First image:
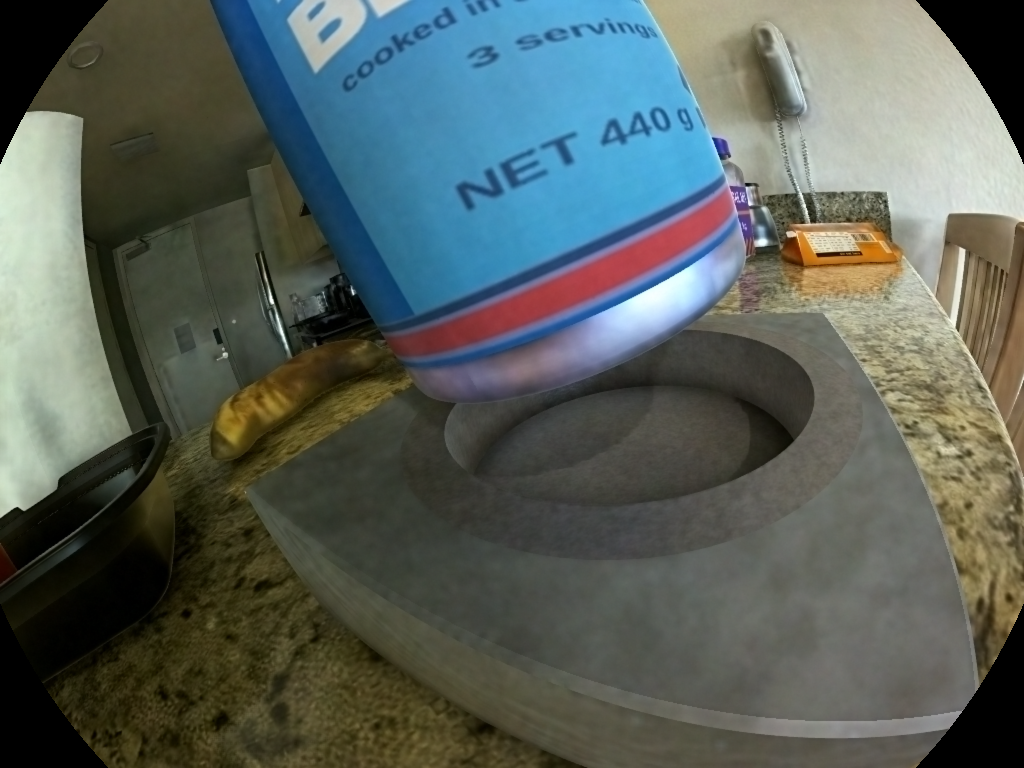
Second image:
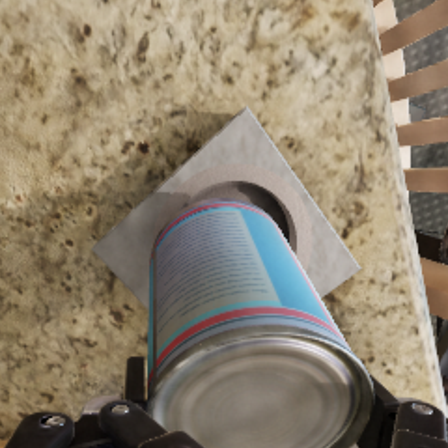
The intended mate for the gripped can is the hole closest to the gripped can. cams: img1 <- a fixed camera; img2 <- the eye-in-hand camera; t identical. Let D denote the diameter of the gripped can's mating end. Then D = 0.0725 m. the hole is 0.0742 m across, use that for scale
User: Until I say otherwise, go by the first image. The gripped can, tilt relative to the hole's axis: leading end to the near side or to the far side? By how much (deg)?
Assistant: 9 deg to the far side
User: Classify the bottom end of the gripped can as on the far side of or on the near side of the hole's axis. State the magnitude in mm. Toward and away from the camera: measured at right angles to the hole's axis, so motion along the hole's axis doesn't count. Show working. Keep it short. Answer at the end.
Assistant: The first image: leading end at (572, 297), hole at (625, 382)
The second image: leading end at (216, 262), hole at (231, 249)
Let g be the gap along the axis, d the offset away from the first image's camera, and s the offset to the right in the first image
s ≈ -7.9 mm
In the first image it looks 18.6 mm out along the axis: 0.92 g + 0.38 d + 0.02 s = 18.6
In the second image it looks 1.7 mm out along the axis: 0.23 g - 0.85 d - 0.47 s = 1.7
Solving: g = 17.5 mm, d = 7.1 mm
Answer: 7.1 mm to the far side
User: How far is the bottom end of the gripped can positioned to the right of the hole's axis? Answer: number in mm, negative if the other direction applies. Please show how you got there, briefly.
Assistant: Leading end at (572, 297), hole at (625, 382)
Gap along the axis ≈ 17.4 mm
Pushed straight in, it lands at (587, 375)
Its miss has a component of 37.2 px left
Scale that way ≈ 4.72 px/mm
Offset = 37.2 / 4.72 = 7.9 mm
Answer: -7.9
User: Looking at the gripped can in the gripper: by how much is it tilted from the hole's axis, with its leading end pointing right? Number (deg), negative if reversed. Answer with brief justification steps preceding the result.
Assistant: Leading end at (572, 297)
50 mm back along its center line: (462, 80)
If it were straight, that would be at (518, 72)
The difference has a component of 51.7 px left
At about 5.02 px/mm, that's 51.7 / 5.02 = 10.3 mm
Its tail end leans asin(10.3 / 50) = 12° that way, so its leading end points right
Answer: +12
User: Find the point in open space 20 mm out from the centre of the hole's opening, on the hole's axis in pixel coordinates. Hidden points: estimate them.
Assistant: (610, 283)
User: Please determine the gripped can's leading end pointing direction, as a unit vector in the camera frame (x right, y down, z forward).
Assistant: [0.44, 0.80, 0.41]
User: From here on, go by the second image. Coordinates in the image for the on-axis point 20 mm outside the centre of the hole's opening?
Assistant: (236, 256)
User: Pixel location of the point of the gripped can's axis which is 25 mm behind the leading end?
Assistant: (222, 286)
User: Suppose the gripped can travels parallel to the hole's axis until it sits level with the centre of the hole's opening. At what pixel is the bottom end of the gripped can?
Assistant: (214, 256)
